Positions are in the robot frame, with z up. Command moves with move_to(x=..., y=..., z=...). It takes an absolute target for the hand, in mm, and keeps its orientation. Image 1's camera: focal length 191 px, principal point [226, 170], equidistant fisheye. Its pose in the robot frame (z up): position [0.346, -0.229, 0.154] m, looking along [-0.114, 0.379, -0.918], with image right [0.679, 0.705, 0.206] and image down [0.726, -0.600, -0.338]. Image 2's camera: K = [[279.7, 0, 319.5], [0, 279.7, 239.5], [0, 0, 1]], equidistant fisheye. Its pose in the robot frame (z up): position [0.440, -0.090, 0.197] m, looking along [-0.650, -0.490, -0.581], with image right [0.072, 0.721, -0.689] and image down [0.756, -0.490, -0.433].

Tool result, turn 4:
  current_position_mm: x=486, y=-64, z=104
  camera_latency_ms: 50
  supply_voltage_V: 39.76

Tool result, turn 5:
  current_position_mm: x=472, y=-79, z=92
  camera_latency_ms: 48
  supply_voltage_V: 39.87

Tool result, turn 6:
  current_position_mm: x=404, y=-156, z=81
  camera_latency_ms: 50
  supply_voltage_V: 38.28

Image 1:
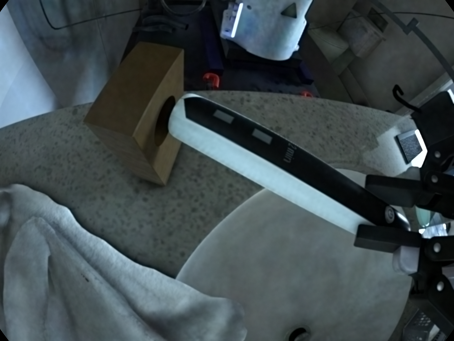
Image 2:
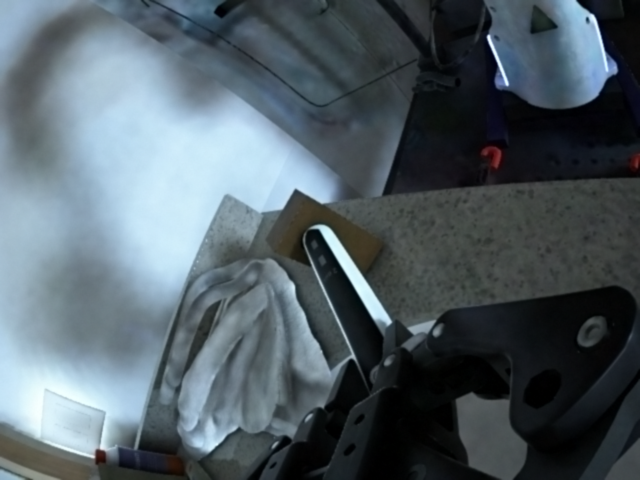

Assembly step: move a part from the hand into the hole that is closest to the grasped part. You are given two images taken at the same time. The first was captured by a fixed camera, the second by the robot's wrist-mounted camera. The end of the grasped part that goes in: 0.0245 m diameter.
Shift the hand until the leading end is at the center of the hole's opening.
move_to(x=399, y=-162, z=75)
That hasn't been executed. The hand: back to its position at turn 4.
move_to(x=486, y=-64, z=104)
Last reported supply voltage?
38.28 V
